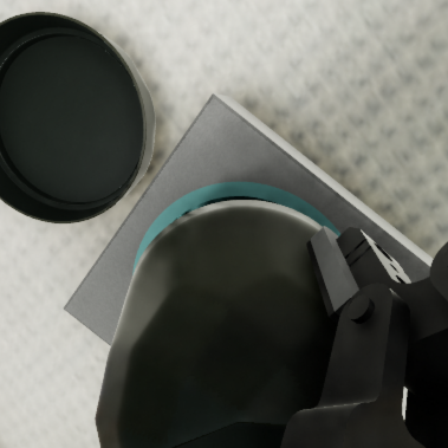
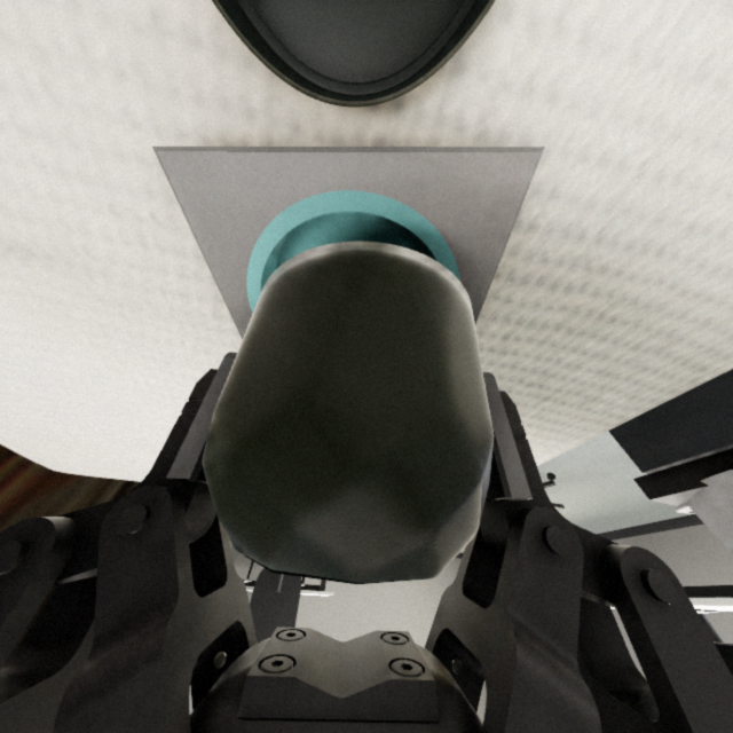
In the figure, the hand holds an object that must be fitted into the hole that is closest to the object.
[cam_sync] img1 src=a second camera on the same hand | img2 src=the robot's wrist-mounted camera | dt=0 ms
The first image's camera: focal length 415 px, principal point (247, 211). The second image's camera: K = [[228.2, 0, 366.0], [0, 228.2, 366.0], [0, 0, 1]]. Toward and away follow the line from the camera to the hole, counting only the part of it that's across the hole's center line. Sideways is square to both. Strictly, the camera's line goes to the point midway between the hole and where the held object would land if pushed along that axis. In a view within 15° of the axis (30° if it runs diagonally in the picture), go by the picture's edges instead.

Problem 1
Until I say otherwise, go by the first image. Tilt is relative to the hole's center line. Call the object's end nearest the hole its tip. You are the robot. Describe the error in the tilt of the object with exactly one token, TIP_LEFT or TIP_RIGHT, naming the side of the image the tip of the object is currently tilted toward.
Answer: TIP_LEFT
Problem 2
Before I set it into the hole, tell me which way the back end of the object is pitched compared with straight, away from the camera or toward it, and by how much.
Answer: Away from the camera by 6.3°
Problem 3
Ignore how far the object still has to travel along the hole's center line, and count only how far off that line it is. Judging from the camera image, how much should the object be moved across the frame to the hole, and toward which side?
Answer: 1.0 mm toward the left
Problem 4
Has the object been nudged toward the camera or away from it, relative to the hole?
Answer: Toward it
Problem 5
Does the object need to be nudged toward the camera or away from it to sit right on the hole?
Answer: Away from it
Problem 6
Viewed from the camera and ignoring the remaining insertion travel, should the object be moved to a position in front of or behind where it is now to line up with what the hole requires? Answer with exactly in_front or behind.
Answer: behind
